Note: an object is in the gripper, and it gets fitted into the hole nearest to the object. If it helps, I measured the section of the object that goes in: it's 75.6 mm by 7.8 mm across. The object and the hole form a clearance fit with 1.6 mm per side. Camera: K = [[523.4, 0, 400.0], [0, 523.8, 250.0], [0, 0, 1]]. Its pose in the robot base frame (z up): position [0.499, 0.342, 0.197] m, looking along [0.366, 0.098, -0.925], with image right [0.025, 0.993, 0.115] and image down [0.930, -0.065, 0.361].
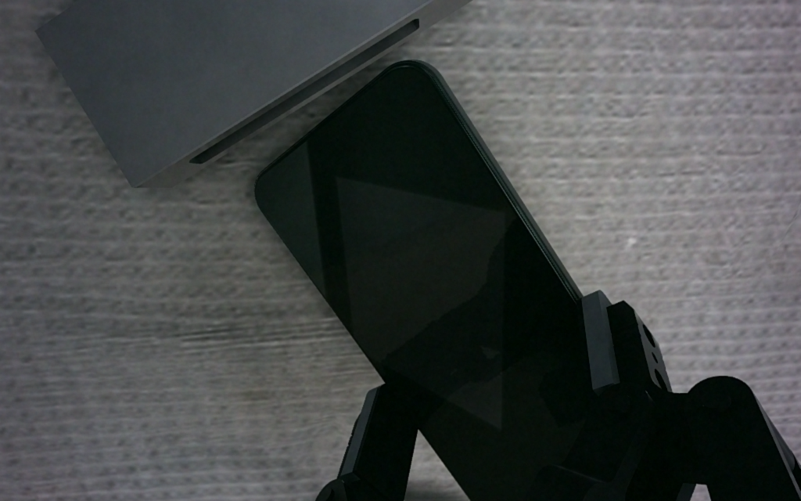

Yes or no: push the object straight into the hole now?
No. Tilt the object's tail end 5° left and 4° closer to the camera, pivoting on its leading end. Turn it 22° clockwise, as seen from its tail end. Shift the object 5 mm closer to the camera. Then guide it straight in.

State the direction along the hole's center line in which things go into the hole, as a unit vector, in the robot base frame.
[-0.84, -0.45, -0.30]

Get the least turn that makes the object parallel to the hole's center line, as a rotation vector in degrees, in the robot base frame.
[3, -3, -4]

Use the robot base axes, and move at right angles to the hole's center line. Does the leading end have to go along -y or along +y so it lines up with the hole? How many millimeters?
-y, 1 mm

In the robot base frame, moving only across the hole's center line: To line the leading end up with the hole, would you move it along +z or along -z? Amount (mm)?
+z, 5 mm

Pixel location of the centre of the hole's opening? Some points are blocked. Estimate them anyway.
(303, 94)

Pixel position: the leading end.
(322, 121)

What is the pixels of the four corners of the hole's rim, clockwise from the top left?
(185, 162), (418, 16), (419, 28), (202, 164)

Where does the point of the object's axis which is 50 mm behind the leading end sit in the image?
(414, 254)

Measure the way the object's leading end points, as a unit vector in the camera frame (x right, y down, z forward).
[-0.57, -0.81, -0.14]

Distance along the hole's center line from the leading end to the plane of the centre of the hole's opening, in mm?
8 mm

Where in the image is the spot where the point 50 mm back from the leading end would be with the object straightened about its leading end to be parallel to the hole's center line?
(405, 262)

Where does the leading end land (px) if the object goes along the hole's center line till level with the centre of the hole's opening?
(308, 97)

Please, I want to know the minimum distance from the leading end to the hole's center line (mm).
5 mm

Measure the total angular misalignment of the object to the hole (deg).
6°
